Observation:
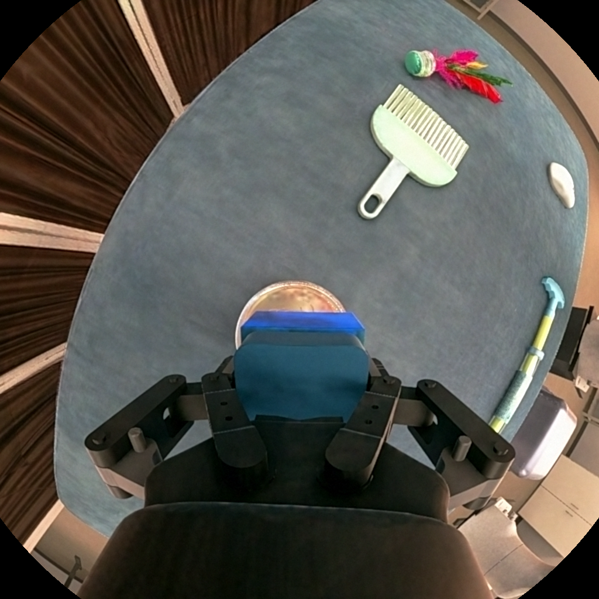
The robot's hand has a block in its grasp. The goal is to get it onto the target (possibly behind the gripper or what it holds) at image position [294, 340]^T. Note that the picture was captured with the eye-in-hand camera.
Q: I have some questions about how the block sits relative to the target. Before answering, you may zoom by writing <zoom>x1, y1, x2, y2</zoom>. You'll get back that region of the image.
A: <zoom>190, 220, 400, 430</zoom>
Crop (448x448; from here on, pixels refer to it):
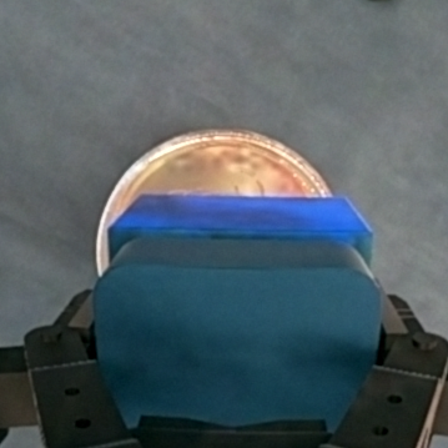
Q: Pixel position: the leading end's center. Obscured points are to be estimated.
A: (241, 294)
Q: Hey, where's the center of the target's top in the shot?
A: (223, 257)
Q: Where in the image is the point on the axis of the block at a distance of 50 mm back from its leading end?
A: (236, 378)
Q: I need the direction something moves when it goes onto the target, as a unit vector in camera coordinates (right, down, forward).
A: [-0.11, -0.10, 0.99]
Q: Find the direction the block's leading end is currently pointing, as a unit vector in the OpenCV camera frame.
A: [0.04, -0.16, 0.99]
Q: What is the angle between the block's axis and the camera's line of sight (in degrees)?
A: 23°
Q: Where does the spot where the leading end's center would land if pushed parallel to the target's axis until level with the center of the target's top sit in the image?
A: (236, 282)
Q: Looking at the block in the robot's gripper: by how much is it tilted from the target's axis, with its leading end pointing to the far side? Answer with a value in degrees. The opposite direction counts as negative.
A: -1
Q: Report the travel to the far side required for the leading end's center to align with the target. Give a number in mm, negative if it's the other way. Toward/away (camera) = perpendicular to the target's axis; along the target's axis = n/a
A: -9.7
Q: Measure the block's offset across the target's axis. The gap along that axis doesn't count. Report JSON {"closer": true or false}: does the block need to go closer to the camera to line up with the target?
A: {"closer": true}
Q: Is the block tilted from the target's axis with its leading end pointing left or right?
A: right
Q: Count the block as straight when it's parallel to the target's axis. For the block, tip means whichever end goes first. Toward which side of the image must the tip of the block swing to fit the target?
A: Left
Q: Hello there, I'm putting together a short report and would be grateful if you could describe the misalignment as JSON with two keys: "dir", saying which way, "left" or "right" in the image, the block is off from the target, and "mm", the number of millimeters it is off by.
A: {"dir": "right", "mm": 1.3}
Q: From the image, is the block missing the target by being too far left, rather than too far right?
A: No
